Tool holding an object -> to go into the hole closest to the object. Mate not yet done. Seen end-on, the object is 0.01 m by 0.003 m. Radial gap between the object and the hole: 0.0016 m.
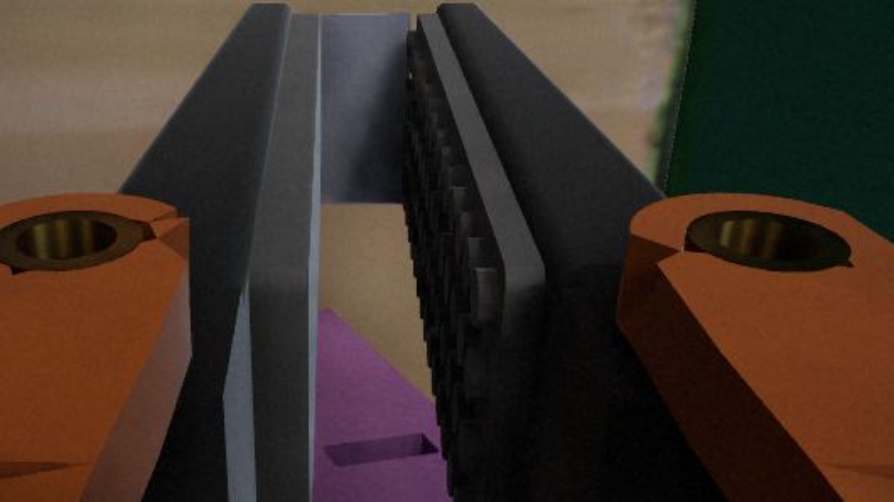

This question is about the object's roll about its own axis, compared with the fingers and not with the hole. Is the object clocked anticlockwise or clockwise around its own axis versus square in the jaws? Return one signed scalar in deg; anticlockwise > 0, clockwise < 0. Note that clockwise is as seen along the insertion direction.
-9
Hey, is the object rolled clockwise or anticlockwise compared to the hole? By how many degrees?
clockwise, 26°
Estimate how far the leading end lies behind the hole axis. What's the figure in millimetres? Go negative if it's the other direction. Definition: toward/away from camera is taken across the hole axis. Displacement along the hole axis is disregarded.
-2
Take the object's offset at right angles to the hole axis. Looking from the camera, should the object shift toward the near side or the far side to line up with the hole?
Far side
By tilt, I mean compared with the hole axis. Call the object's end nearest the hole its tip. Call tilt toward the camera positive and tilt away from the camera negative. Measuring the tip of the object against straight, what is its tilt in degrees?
+10°
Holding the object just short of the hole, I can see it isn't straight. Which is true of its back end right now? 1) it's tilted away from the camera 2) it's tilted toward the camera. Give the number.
1
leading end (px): (361, 204)
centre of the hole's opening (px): (380, 449)
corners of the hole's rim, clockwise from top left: (321, 446), (422, 432), (441, 452), (336, 467)
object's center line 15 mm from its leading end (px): (362, 63)
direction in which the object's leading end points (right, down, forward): [0.00, 0.99, 0.16]
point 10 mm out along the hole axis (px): (381, 372)
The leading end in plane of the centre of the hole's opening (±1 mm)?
no
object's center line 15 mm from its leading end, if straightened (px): (360, 62)
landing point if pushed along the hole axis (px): (361, 454)
